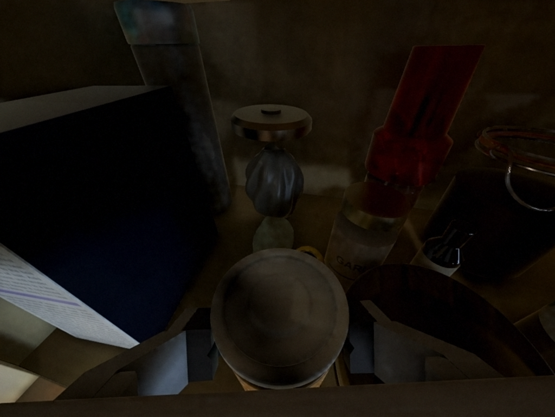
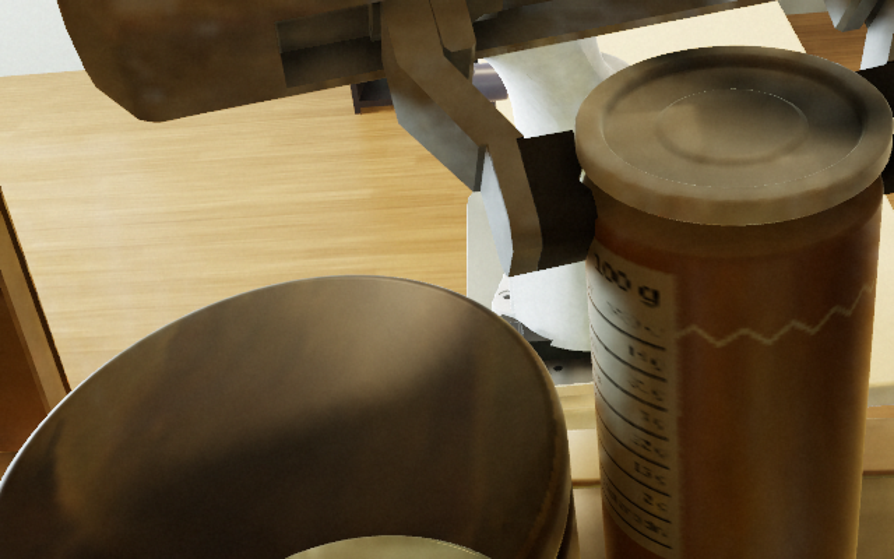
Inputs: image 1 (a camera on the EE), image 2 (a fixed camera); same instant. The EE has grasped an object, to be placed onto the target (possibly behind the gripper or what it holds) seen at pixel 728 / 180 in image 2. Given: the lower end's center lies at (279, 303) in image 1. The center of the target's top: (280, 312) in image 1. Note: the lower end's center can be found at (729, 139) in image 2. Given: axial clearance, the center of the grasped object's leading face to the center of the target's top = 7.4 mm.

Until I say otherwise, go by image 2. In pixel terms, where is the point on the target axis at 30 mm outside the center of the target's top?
(728, 5)
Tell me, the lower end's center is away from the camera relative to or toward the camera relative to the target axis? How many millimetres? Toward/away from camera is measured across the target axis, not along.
Toward, 0.1 mm
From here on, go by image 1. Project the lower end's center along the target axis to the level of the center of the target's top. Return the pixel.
(279, 312)
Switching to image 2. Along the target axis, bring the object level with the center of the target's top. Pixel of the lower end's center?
(729, 180)
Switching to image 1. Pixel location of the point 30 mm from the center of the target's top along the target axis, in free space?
(279, 269)
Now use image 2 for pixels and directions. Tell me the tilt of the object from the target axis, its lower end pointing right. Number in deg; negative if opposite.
-1
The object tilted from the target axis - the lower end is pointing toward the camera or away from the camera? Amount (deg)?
Away, 3°
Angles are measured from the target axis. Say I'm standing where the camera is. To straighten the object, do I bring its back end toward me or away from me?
Away
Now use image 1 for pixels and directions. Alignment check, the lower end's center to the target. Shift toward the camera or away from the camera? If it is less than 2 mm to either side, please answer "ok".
ok
